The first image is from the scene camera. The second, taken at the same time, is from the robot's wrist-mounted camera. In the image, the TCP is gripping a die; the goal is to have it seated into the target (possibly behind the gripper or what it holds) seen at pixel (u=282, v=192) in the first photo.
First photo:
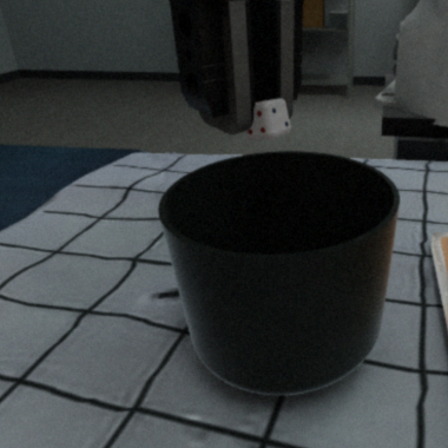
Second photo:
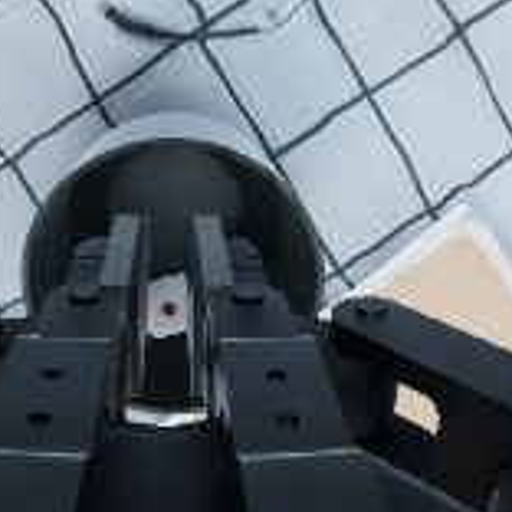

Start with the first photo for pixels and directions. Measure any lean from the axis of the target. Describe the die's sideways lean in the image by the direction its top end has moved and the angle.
Left, 9°

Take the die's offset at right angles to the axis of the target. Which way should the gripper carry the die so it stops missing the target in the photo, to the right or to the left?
It should carry it to the right.

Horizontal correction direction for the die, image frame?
right

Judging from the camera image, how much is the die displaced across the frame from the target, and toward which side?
3.0 mm toward the left

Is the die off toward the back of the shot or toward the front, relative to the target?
Toward the back

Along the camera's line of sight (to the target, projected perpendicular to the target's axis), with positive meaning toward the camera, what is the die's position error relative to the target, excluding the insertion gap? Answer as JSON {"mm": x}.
{"mm": -3.2}

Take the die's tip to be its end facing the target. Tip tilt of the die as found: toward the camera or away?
As found, the tip is tilted 12° toward the camera.
